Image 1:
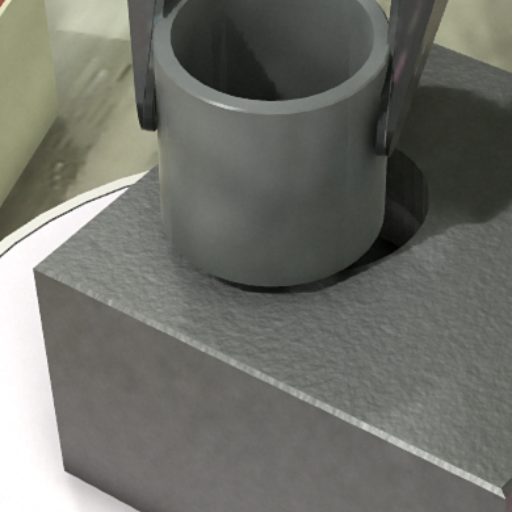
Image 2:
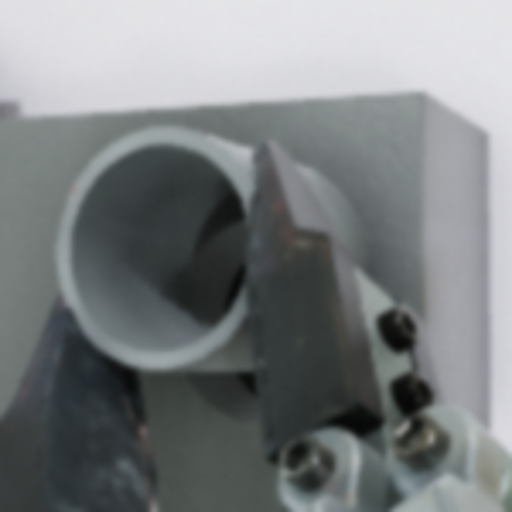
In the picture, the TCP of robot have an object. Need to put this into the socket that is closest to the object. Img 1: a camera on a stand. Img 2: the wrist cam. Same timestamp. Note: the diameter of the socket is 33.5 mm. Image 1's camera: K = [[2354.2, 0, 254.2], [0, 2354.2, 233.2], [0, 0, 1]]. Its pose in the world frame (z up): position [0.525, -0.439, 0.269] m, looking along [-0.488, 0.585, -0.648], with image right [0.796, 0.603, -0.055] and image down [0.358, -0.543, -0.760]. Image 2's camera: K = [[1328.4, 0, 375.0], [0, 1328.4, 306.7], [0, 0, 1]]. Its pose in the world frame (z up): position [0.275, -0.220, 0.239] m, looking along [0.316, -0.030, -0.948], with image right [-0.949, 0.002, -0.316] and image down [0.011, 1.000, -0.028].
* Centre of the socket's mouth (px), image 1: (317, 199)
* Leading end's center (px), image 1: (272, 208)
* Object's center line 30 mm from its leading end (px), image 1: (272, 51)
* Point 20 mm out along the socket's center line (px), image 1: (312, 92)
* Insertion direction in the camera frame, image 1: [0.06, 0.76, 0.65]
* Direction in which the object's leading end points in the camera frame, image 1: [0.01, 0.72, 0.69]
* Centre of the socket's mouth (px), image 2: (267, 321)
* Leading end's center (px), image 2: (270, 266)
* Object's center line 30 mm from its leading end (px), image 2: (169, 250)
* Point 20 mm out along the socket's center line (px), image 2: (213, 318)
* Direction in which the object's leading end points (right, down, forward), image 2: [0.39, 0.05, 0.92]
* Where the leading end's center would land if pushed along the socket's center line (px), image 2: (278, 267)
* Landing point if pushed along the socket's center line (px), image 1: (273, 225)

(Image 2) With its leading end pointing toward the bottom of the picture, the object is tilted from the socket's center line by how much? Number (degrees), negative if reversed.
0.6

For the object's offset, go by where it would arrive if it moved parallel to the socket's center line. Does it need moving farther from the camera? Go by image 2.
Yes.

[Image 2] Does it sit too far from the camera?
No.

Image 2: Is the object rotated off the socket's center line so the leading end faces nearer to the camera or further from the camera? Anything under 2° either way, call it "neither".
Nearer

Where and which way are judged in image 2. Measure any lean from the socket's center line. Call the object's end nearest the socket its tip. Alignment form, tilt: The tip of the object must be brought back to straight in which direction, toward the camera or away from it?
The tip must be brought back 4.4° away from the camera.

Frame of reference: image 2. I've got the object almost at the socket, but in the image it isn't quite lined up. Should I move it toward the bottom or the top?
bottom

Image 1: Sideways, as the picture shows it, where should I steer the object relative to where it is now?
Further right
